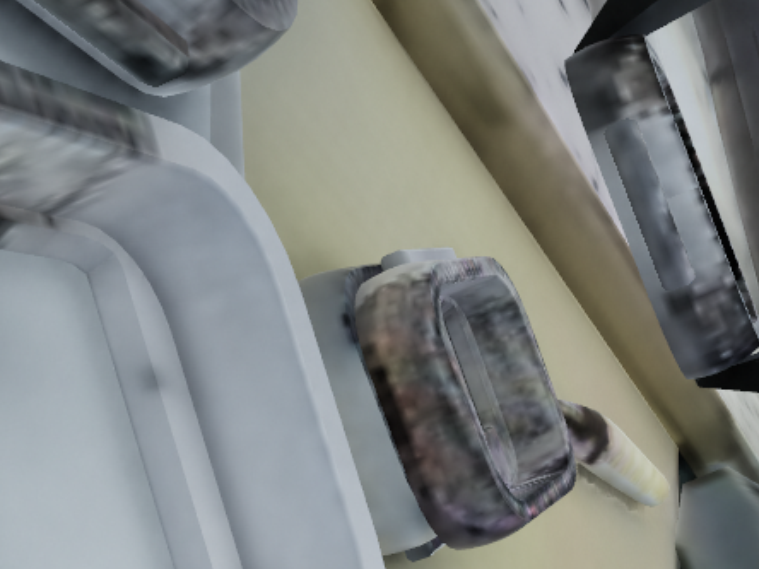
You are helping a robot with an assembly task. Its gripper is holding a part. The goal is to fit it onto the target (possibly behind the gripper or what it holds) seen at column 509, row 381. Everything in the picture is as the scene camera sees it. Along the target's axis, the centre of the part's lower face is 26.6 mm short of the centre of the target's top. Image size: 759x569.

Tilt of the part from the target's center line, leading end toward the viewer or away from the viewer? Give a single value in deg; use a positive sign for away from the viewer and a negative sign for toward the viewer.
-5
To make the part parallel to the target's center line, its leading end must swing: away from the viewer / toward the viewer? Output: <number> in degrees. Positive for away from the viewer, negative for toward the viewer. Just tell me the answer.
5
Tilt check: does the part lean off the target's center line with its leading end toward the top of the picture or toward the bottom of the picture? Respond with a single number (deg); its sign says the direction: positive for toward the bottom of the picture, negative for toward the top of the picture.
1
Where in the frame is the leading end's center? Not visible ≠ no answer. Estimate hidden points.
(634, 222)
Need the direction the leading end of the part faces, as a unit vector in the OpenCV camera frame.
[-0.92, 0.35, 0.19]
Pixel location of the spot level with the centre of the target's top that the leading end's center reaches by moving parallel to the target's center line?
(475, 283)
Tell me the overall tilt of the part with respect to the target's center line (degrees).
5
